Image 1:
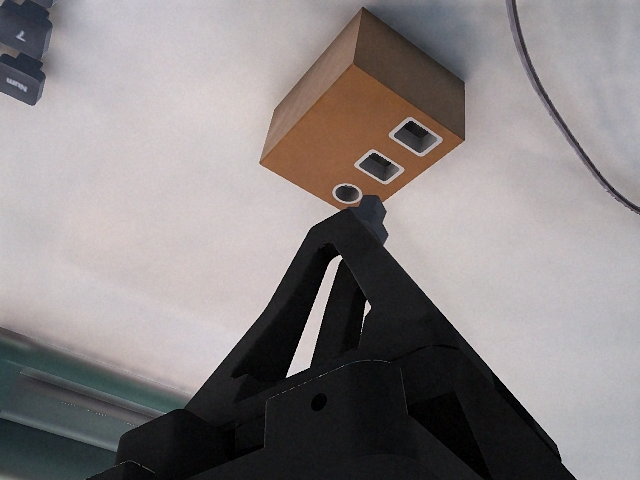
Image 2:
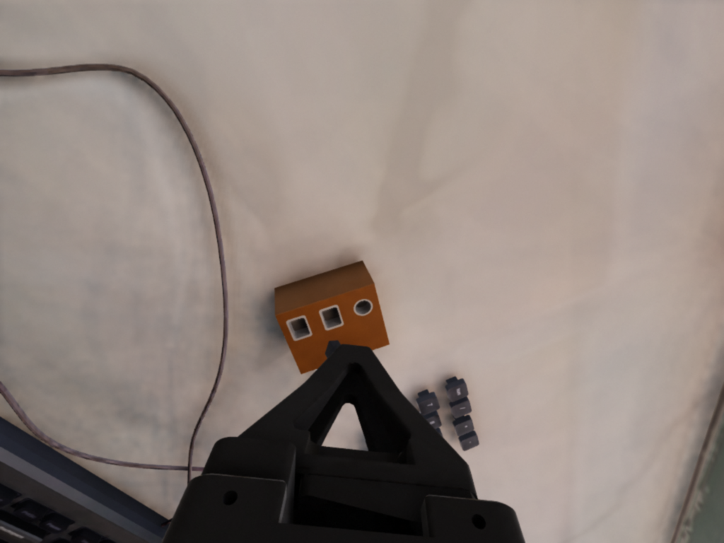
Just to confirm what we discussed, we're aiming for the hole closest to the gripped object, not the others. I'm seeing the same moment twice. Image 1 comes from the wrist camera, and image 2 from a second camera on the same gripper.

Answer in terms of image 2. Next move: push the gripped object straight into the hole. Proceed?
Not yet. Swing the gripped object's tail end 13 degrees to the left and 6 degrees nearer to the camera, pivoting on its leading end. Roll it 31 degrees anticlockwise, as seen from its tail end. Shift the gripped object 3.5 mm to the right and 2.9 mm nearer to the camera. Then guide it straight in.
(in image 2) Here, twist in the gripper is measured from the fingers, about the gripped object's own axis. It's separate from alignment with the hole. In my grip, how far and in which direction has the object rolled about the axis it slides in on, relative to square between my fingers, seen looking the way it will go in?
12° clockwise
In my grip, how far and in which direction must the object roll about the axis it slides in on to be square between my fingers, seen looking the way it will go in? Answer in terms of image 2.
12° counterclockwise
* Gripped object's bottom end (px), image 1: (374,203)
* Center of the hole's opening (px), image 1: (379,167)
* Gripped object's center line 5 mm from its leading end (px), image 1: (369,216)
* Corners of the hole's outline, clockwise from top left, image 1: (357,165), (373,151), (401,169), (384,182)
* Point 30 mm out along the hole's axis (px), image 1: (371,237)
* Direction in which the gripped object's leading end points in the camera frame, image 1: [0.36, -0.80, 0.47]
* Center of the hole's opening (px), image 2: (331,317)
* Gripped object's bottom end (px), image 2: (331,347)
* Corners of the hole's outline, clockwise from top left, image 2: (320,311), (336,306), (341,323), (326,328)
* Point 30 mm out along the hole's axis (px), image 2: (340,354)
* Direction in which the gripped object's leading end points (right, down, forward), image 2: [-0.45, -0.48, 0.76]
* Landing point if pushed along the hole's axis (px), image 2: (326,323)
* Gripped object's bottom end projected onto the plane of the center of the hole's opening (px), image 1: (380,157)
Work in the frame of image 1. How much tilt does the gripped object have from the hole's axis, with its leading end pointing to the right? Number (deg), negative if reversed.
+13
